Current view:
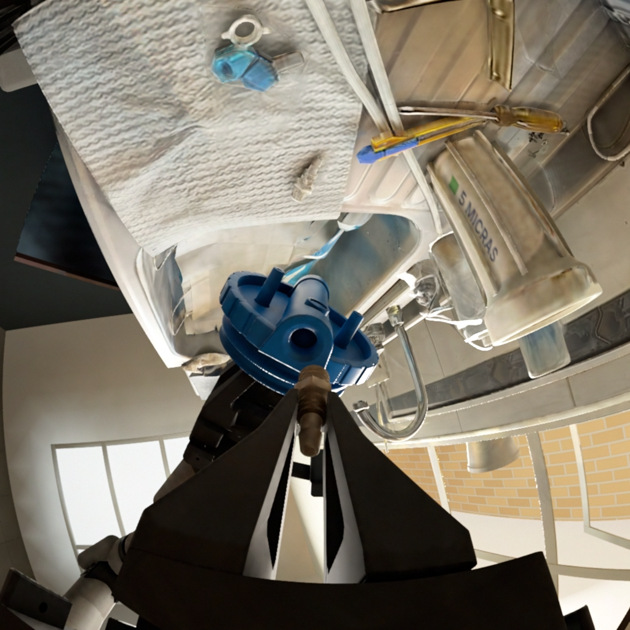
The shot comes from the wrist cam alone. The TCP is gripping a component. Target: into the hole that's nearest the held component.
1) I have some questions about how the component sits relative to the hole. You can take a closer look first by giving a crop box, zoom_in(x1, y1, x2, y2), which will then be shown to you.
zoom_in(190, 290, 400, 500)
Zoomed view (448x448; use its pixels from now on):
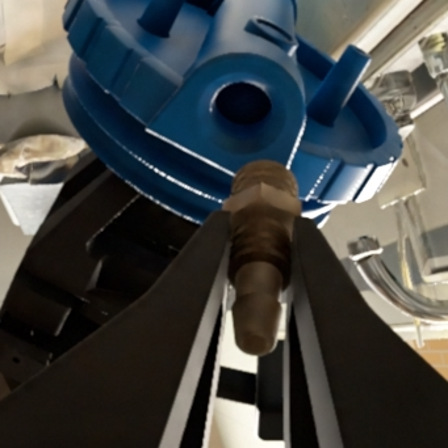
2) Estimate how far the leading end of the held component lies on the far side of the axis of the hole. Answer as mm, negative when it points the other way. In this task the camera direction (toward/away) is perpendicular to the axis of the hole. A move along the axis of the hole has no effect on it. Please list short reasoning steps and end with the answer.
Leading end at (264, 186), hole at (241, 114)
Gap along the axis ≈ 14.6 mm
Pushed straight in, it lands at (266, 155)
Its miss has a component of 38.3 px further from the camera
Scale that way ≈ 4.11 px/mm
Offset = 38.3 / 4.11 = 9.3 mm
Final answer: 9.3
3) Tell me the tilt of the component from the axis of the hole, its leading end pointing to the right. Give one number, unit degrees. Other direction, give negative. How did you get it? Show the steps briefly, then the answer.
Leading end at (264, 186)
30 mm back along its center line: (258, 282)
If it were straight, that would be at (260, 273)
The difference has a component of 0.1 px to the left
At about 6.11 px/mm, that's 0.1 / 6.11 = 0.0 mm
Its rear end leans asin(0.0 / 30) = 0° that way
Final answer: 0
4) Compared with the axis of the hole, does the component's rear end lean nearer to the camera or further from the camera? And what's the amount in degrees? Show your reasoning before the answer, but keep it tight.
Leading end at (264, 186)
30 mm back along its center line: (258, 282)
If it were straight, that would be at (260, 273)
The difference has a component of 9.5 px further from the camera
At about 4.81 px/mm, that's 9.5 / 4.81 = 2.0 mm
Its rear end leans asin(2.0 / 30) = 4° that way, so its leading end points nearer to the camera
Final answer: Further, 4°
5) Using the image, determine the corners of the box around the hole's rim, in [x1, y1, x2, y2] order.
[201, 77, 280, 150]
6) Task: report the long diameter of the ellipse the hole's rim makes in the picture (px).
79 px
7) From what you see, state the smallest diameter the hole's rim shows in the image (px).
72 px
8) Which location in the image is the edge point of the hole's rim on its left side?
(201, 110)
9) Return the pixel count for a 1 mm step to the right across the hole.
4.6
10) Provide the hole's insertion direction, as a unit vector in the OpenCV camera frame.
[0.02, -0.29, 0.96]
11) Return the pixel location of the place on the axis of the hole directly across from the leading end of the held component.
(236, 142)
